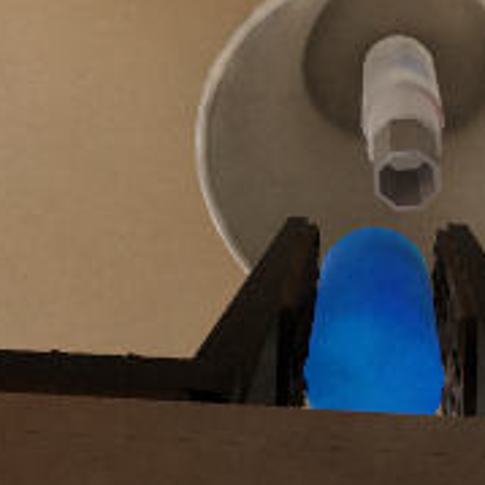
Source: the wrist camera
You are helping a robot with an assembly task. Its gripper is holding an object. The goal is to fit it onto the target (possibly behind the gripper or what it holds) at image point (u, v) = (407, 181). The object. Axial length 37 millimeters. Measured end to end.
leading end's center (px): (374,280)
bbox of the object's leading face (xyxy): [320, 226, 429, 333]
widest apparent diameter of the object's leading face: 110 px
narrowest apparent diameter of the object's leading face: 105 px
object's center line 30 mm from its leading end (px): (374,360)
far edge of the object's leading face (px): (376,333)
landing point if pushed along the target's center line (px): (374,191)
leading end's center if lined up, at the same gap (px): (414,268)
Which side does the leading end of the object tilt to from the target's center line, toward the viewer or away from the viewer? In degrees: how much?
away, 11°
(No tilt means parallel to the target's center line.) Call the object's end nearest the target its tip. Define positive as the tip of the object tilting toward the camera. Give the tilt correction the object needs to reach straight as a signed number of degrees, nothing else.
11
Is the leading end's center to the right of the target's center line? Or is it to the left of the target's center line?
left
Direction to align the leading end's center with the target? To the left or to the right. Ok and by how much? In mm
right, 8.8 mm
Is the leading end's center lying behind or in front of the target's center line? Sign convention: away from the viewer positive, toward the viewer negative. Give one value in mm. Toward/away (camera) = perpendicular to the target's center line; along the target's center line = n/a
+2.8
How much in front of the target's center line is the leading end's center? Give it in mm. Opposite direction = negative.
-2.8
